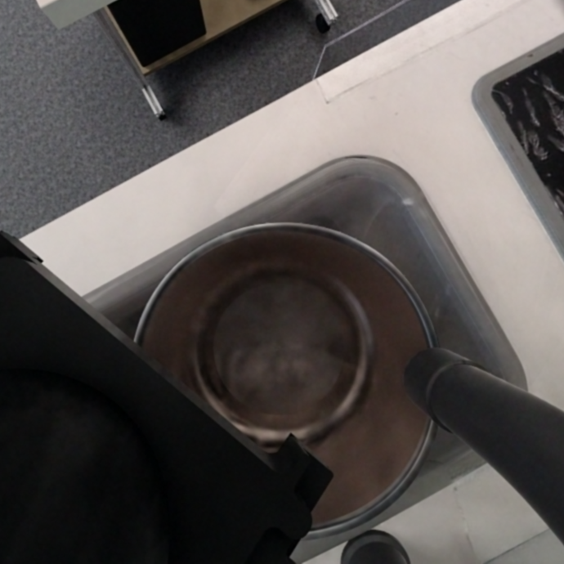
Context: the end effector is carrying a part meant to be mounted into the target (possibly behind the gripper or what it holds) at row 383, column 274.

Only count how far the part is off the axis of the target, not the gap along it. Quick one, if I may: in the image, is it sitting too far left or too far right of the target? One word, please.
right

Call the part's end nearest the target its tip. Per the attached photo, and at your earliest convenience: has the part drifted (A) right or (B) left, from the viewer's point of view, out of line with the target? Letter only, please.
A

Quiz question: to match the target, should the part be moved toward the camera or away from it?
Away from it

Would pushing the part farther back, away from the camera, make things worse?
No
